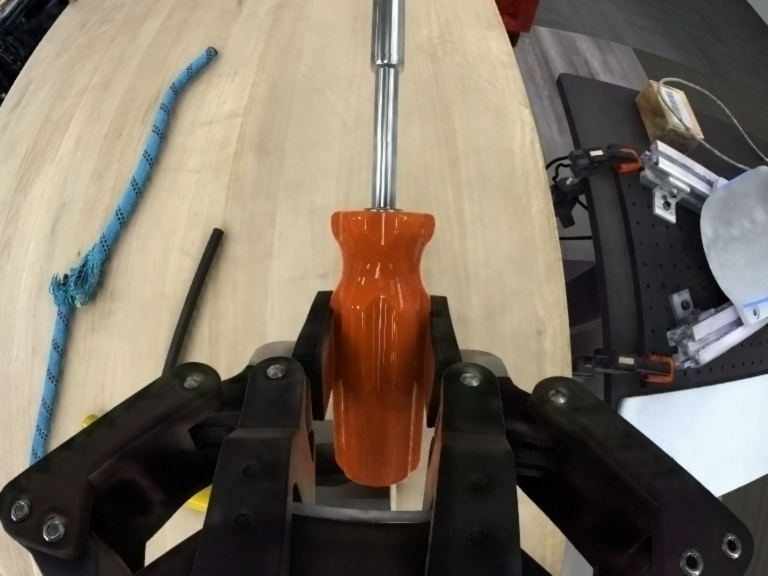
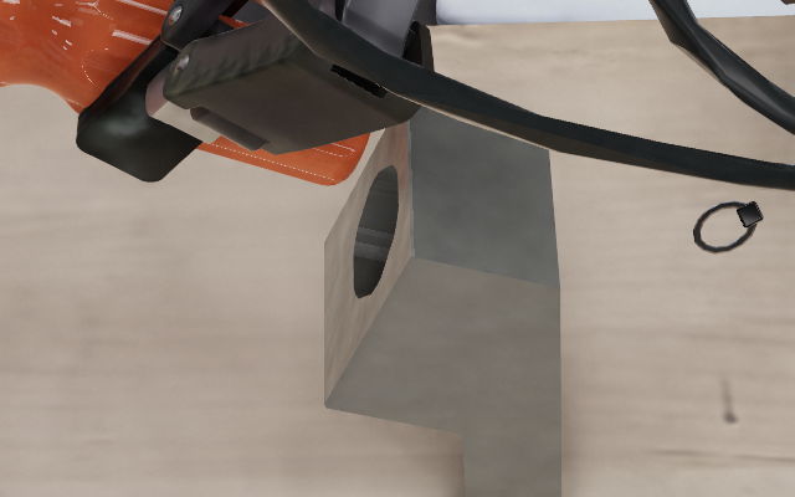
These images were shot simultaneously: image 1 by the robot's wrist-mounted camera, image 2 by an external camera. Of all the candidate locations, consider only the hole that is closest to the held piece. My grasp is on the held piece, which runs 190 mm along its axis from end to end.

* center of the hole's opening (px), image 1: [328, 463]
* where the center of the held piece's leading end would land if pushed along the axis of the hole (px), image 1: [378, 479]
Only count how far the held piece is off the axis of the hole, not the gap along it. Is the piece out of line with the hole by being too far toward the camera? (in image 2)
No
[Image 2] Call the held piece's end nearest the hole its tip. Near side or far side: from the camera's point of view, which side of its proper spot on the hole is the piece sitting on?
Far side
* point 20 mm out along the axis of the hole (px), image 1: [321, 420]
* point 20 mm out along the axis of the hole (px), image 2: [288, 213]
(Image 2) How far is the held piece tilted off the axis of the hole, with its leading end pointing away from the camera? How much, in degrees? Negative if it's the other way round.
-2
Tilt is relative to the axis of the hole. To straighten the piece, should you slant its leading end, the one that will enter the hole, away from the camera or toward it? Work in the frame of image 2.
away
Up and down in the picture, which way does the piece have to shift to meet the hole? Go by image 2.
Down
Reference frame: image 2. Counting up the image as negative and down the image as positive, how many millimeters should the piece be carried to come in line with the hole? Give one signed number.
+21.7 mm
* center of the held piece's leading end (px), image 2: [361, 128]
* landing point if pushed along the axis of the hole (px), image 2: [389, 134]
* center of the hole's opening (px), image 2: [375, 231]
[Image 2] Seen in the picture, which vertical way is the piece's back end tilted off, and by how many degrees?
Up, 4°
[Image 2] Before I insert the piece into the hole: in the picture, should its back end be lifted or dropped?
Dropped
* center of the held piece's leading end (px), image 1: [377, 465]
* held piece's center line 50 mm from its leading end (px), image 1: [380, 332]
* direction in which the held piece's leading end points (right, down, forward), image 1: [-0.02, 0.98, 0.19]
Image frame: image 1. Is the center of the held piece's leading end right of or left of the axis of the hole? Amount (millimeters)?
right, 18.1 mm
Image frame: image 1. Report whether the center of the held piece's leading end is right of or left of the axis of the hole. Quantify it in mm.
right, 18.1 mm
